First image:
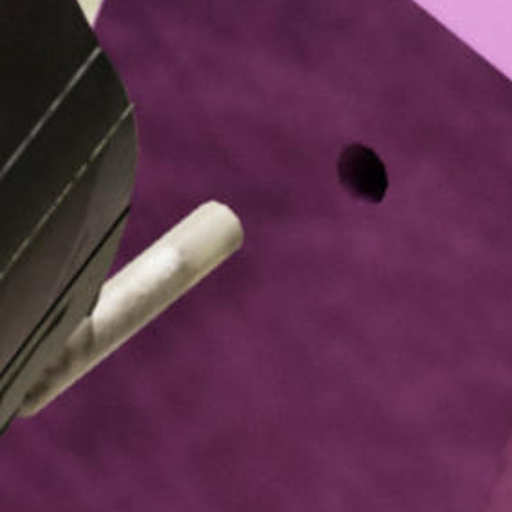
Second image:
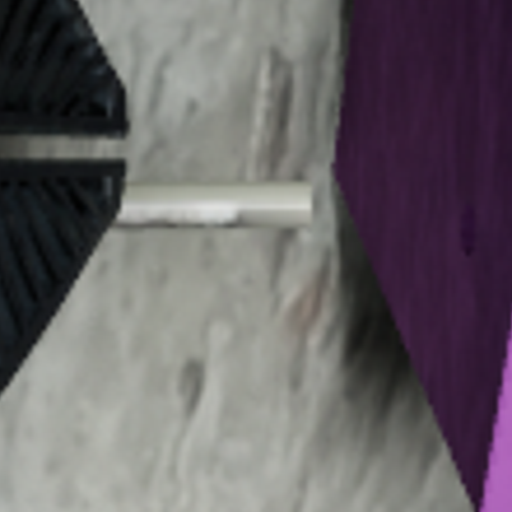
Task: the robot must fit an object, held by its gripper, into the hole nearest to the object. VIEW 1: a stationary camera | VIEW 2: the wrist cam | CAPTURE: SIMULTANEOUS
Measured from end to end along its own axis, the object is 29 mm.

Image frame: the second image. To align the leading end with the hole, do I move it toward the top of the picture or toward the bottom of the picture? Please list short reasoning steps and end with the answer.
Leading end at x=311, y=204, hole at x=468, y=228
Gap along the axis ≈ 16.6 mm
Pushed straight in, it lands at x=469, y=206
Its miss has a component of 22.3 px toward the top of the picture
Scale that way ≈ 9.47 px/mm
Offset = 22.3 / 9.47 = 2.4 mm
=> down

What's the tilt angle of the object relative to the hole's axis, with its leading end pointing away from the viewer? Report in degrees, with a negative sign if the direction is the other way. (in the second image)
-11
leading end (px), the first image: x=221, y=225
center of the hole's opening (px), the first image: x=362, y=174
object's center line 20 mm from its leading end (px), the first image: x=78, y=339
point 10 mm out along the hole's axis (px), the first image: x=290, y=209
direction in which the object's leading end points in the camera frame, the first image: [0.61, -0.47, 0.63]
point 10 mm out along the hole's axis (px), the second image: x=374, y=228
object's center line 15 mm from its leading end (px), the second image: x=157, y=206
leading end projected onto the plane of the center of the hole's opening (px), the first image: x=342, y=168
